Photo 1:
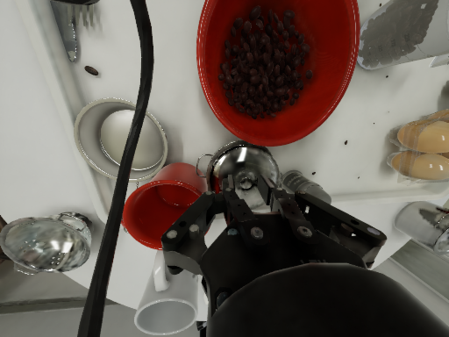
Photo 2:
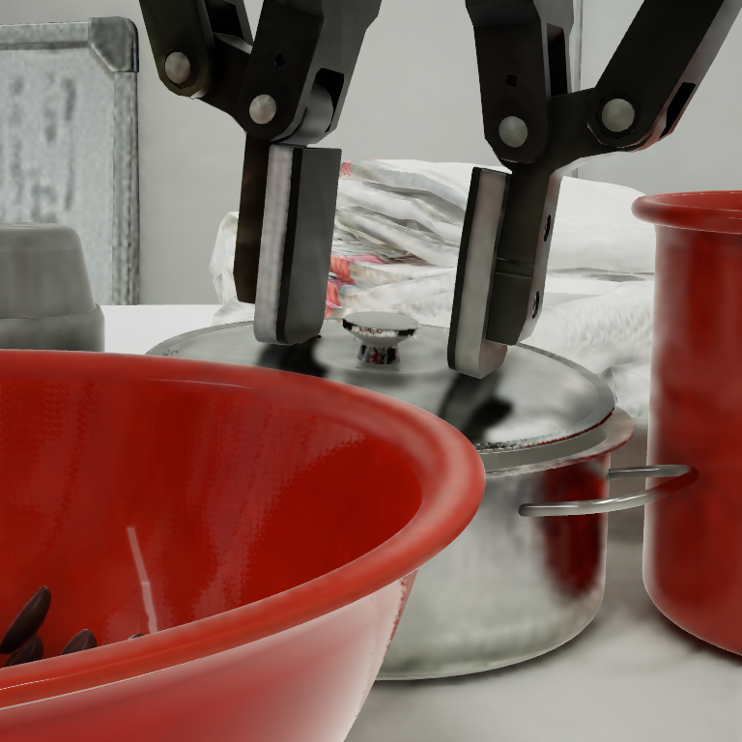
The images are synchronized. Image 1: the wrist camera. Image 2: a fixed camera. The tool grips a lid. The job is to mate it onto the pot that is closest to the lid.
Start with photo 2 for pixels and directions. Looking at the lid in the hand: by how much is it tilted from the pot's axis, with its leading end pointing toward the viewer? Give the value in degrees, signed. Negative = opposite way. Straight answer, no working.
-5.3
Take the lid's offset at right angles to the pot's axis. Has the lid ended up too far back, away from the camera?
Yes
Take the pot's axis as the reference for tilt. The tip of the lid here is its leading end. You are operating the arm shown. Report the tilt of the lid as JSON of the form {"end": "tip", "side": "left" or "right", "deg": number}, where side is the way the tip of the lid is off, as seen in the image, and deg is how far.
{"end": "tip", "side": "left", "deg": 4.0}
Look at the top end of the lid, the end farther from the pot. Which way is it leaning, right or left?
Right
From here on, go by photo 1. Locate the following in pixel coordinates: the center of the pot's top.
(242, 176)
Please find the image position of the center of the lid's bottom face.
(244, 179)
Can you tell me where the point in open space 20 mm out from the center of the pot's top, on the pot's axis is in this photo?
(246, 182)
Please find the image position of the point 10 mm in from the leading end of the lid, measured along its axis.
(246, 182)
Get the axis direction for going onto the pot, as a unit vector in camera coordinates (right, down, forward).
[-0.13, -0.33, 0.93]
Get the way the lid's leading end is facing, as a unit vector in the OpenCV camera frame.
[-0.04, -0.27, 0.96]
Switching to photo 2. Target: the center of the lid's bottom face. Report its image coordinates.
(377, 378)
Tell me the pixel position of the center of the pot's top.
(380, 416)
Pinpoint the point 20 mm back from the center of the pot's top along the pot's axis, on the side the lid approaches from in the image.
(381, 315)
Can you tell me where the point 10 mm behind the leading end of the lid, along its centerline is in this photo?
(381, 329)
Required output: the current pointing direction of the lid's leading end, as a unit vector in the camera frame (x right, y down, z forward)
[-0.07, 0.96, 0.27]
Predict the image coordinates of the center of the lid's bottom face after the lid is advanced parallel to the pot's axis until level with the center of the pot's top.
(377, 414)
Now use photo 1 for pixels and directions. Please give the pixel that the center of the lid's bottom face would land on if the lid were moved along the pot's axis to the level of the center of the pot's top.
(243, 177)
